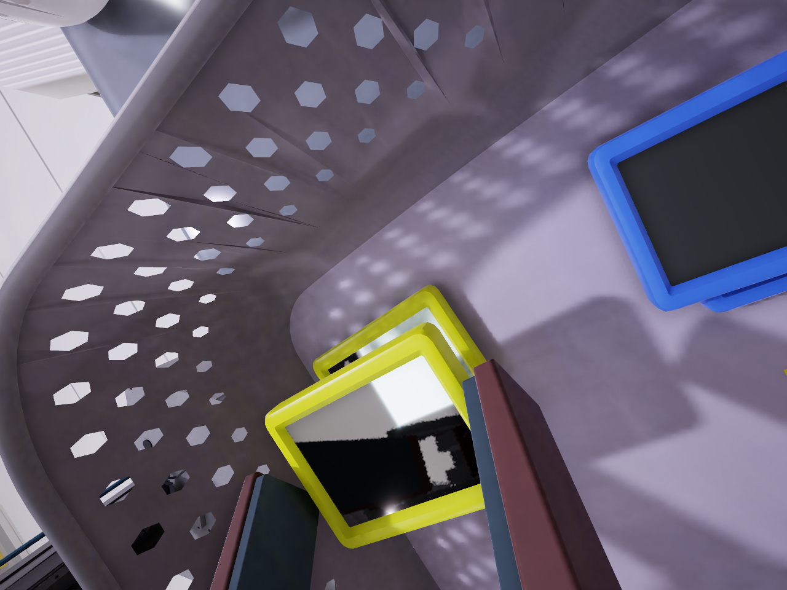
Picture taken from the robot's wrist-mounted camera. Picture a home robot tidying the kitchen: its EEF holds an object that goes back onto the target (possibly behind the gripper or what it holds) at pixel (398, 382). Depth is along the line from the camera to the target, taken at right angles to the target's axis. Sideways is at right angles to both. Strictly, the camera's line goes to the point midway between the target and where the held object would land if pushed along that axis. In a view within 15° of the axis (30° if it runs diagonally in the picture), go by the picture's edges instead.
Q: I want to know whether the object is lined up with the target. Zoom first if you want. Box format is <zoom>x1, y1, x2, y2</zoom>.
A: <zoom>190, 180, 600, 590</zoom>
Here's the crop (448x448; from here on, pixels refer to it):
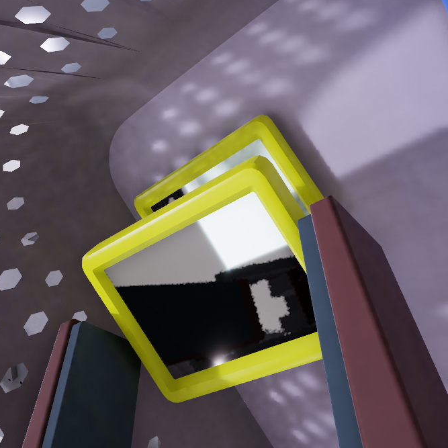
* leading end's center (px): x=218, y=279
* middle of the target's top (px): x=228, y=221
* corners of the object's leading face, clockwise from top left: x=92, y=246, x=265, y=148, x=374, y=321, x=181, y=384
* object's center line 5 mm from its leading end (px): x=211, y=292
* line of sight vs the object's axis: 38.5°
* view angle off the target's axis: 31.6°
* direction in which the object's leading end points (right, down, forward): [0.32, -0.22, 0.92]
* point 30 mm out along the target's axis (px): x=186, y=277
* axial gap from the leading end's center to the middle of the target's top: 28.0 mm
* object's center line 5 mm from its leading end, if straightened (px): x=211, y=292
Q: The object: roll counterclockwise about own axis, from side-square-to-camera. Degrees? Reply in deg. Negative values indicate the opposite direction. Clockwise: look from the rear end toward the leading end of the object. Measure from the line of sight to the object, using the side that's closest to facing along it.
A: -29.4
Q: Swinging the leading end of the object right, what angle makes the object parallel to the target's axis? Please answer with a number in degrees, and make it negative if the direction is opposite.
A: 0.4
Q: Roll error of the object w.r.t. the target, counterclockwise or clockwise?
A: clockwise
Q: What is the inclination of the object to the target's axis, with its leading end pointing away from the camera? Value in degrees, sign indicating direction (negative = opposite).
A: -0.2
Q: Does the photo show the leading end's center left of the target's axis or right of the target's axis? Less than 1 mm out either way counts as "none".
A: right
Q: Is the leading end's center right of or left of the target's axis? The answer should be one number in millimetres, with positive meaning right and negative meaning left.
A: 6.3
